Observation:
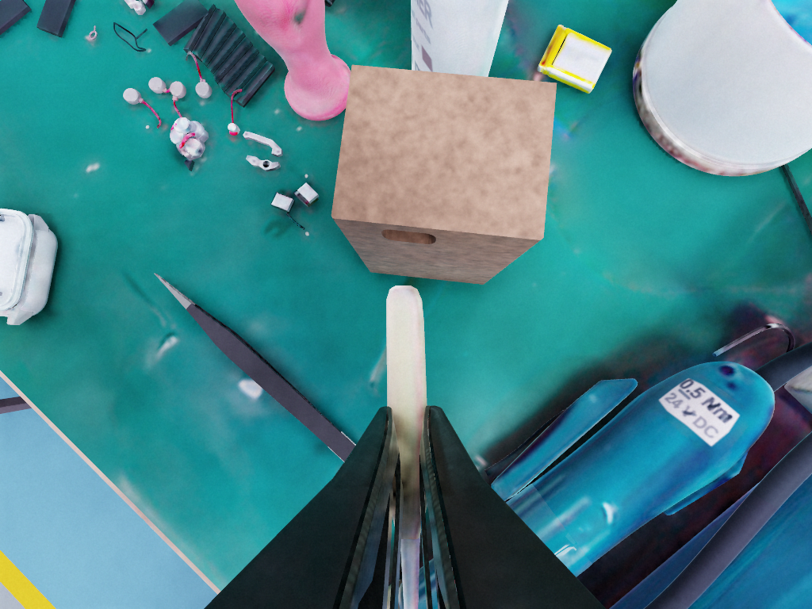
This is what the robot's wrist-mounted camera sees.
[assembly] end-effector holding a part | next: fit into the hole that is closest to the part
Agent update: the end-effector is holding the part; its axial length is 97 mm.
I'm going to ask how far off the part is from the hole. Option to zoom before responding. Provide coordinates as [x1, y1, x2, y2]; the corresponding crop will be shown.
[280, 160, 520, 400]
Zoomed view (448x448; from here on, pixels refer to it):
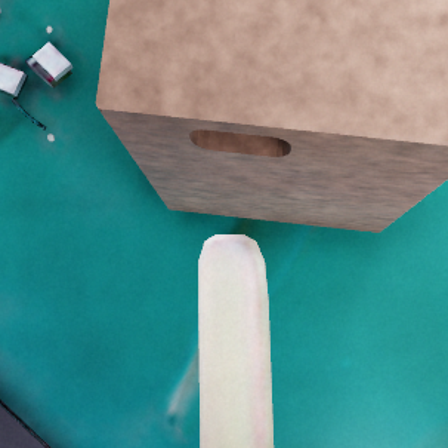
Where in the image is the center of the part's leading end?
(230, 235)
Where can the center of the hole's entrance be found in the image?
(240, 144)
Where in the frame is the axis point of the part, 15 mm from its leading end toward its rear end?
(232, 336)
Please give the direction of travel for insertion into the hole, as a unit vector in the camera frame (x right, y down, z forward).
[0.12, -0.99, 0.08]
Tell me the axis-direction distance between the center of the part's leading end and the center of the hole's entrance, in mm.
13.7
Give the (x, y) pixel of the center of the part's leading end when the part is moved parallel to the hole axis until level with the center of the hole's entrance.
(240, 144)
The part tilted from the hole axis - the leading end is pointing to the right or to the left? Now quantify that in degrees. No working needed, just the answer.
7.6° left
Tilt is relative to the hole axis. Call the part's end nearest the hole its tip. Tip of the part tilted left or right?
Left
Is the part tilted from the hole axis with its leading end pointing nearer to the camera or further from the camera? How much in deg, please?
0.8° nearer
